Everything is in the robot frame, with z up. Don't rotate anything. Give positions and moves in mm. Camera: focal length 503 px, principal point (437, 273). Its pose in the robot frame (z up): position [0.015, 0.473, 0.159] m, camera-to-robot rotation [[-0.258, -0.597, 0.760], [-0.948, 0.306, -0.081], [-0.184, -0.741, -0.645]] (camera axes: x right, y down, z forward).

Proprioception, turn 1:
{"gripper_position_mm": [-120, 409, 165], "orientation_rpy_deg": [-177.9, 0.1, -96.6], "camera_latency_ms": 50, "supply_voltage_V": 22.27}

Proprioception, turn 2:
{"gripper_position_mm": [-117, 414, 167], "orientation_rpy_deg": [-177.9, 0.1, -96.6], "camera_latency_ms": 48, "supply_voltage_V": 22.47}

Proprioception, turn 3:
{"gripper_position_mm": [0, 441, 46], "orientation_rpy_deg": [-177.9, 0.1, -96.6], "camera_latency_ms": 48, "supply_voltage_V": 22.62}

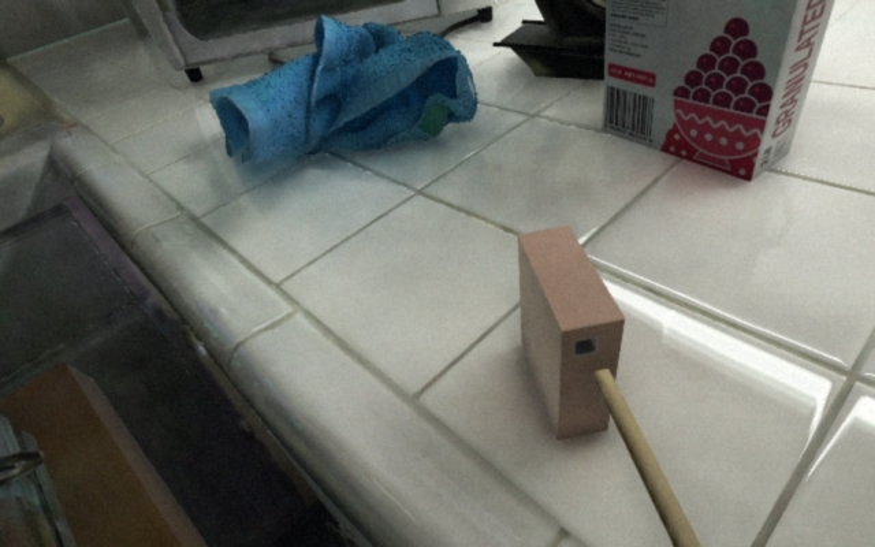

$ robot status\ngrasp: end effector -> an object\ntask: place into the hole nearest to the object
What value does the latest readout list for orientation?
[-177.9, 0.1, -96.6]
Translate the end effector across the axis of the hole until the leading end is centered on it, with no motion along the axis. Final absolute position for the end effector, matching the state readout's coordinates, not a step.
[0, 441, 43]
